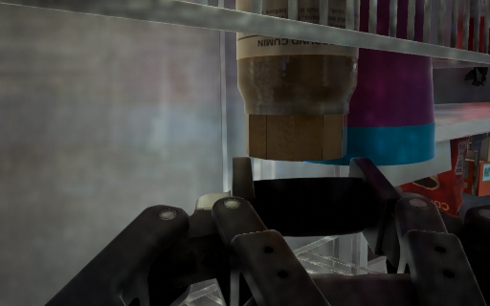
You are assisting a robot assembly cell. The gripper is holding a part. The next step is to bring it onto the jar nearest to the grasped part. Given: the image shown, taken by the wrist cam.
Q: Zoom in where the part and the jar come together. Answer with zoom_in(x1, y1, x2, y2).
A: zoom_in(200, 66, 440, 306)
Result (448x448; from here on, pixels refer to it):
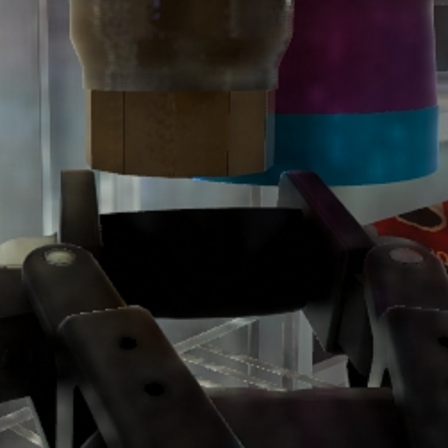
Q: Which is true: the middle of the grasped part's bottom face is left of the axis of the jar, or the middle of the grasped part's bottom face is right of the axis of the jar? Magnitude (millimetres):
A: right, 3.0 mm
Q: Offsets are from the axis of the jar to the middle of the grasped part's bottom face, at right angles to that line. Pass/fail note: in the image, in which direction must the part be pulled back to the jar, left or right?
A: Left
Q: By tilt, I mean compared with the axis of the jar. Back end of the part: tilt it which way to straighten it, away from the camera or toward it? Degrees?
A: Away from the camera, 15°
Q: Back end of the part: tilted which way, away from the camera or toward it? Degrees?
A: Toward the camera, 15°
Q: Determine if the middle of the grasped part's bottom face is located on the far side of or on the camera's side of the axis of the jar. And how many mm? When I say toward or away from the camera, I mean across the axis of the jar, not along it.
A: Hard to tell from this view: somewhere between 8.0 mm to the camera's side and 3.0 mm to the far side. I'd look again from closer, or from another side.
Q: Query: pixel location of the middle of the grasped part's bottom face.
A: (193, 213)
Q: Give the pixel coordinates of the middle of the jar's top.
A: (179, 164)
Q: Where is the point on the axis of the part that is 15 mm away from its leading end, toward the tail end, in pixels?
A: (196, 287)
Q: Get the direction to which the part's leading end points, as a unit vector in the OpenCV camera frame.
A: [-0.03, -0.99, 0.11]
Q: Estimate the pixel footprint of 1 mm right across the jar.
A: 4.9
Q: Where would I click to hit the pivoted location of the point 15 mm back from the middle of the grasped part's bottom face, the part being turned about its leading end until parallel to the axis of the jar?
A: (192, 283)
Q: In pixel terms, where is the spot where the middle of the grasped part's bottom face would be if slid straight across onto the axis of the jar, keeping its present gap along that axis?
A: (178, 212)
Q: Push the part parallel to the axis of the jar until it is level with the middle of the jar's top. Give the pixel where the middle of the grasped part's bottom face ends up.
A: (193, 165)
